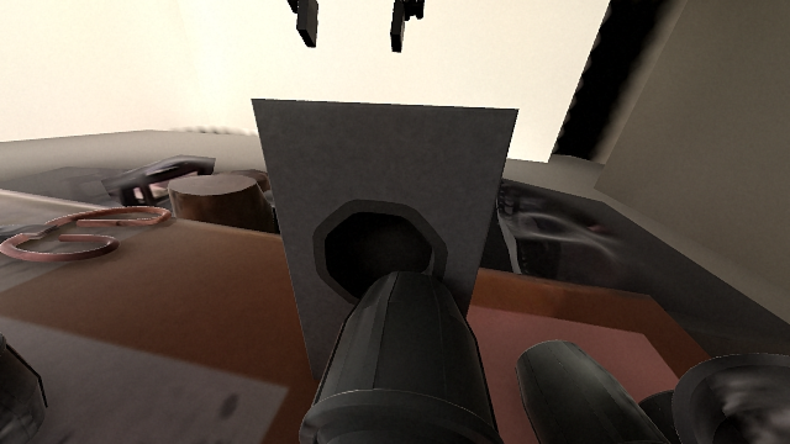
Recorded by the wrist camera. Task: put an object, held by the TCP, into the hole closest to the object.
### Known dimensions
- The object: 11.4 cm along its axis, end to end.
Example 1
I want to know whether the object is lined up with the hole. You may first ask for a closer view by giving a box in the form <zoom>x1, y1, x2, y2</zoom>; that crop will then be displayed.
<zoom>270, 24, 690, 444</zoom>
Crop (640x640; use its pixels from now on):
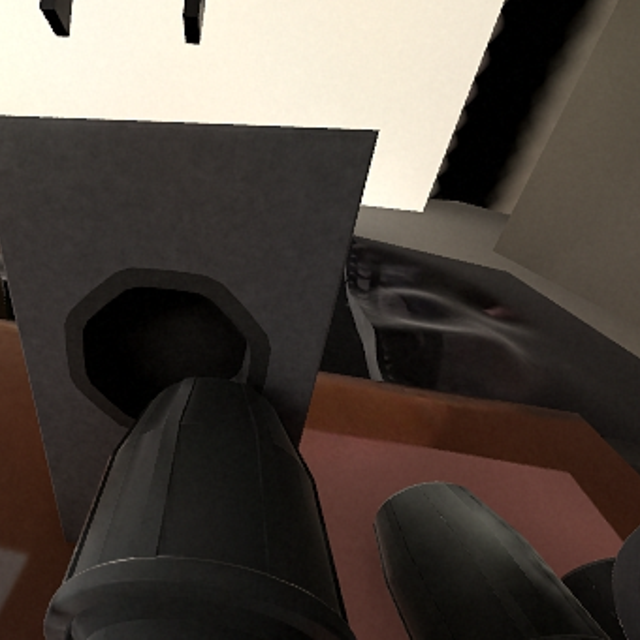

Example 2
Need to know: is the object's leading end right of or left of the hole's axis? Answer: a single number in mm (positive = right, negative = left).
14

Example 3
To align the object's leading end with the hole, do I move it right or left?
Left

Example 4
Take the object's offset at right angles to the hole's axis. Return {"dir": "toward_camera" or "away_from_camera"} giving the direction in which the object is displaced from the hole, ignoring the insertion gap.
{"dir": "away_from_camera"}

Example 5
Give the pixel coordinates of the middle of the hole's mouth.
(164, 363)

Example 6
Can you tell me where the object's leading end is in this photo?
(212, 425)

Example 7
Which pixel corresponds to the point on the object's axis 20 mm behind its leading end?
(207, 497)

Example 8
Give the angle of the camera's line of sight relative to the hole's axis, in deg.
38

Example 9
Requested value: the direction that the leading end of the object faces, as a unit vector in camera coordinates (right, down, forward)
[0.11, -0.46, 0.88]

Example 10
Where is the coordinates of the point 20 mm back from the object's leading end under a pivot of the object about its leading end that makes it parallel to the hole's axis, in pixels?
(207, 496)

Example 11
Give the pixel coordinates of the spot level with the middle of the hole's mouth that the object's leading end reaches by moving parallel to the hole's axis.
(212, 421)
